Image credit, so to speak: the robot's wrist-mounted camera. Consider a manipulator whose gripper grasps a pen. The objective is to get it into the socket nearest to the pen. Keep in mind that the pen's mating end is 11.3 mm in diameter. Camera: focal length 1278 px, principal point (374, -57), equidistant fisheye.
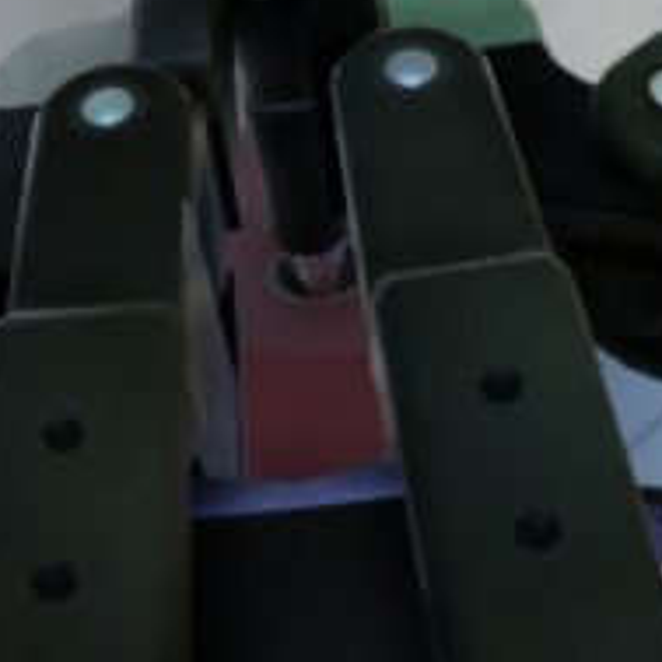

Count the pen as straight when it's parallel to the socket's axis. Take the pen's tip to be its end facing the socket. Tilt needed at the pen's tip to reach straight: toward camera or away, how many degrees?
Toward, 20.2°
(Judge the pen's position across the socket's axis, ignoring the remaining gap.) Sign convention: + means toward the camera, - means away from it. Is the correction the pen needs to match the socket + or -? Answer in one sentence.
The correction is -.
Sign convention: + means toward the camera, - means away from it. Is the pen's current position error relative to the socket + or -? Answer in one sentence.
The error is +.
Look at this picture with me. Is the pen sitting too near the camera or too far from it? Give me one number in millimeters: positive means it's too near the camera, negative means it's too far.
+6.1 mm
